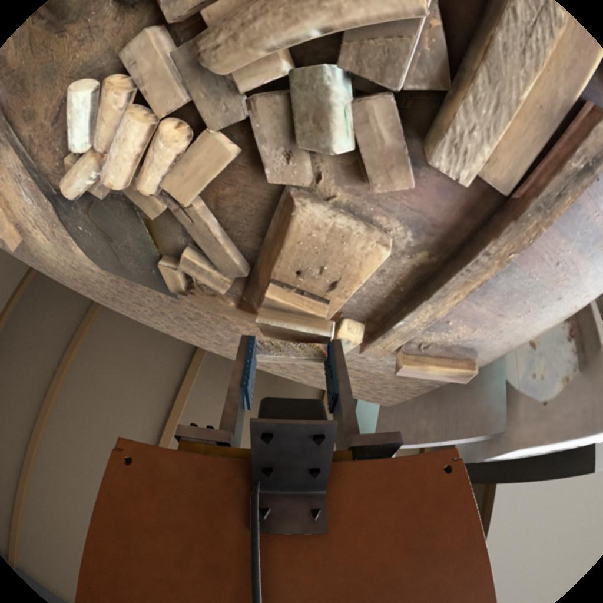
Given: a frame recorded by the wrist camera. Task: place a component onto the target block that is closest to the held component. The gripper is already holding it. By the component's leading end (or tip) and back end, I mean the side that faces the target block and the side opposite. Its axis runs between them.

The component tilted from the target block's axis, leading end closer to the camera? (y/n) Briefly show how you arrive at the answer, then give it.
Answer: Leading end at (290, 345)
10 mm back along its center line: (289, 360)
If it were straight, that would be at (286, 358)
The difference has a component of 0.8 px farther from the camera
At about 0.5 px/mm, that's 0.8 / 0.5 = 1.6 mm
Its back end leans asin(1.6 / 10) = 9° that way, so its leading end points closer to the camera
Final answer: yes
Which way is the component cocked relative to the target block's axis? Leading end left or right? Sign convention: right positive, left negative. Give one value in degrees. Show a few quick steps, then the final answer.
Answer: Leading end at (290, 345)
10 mm back along its center line: (289, 360)
If it were straight, that would be at (286, 358)
The difference has a component of 3.5 px right
At about 1.49 px/mm, that's 3.5 / 1.49 = 2.3 mm
Its back end leans asin(2.3 / 10) = 13° that way, so its leading end points left
Final answer: -13
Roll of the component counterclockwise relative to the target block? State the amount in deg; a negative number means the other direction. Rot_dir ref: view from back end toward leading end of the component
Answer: -10
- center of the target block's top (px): (293, 336)
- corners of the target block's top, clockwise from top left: (254, 321), (331, 336), (331, 350), (262, 337)
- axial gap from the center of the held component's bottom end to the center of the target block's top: 7.5 mm
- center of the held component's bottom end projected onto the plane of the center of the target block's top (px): (293, 336)
